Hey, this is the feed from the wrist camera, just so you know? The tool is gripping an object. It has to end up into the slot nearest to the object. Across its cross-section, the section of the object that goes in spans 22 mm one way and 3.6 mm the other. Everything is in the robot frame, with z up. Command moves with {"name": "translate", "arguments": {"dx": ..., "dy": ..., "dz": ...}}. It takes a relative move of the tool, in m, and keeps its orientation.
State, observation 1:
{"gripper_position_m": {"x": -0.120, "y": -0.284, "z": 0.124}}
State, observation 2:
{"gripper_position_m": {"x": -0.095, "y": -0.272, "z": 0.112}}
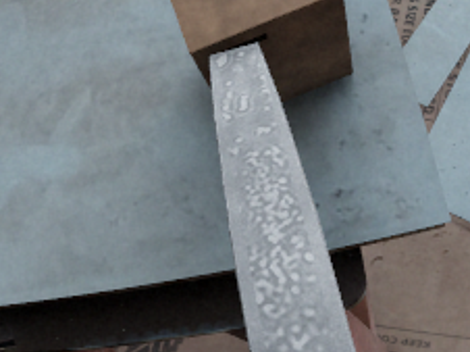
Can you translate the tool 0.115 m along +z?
{"name": "translate", "arguments": {"dx": 0.000, "dy": 0.000, "dz": 0.115}}

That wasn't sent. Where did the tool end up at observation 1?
{"x": -0.120, "y": -0.284, "z": 0.124}
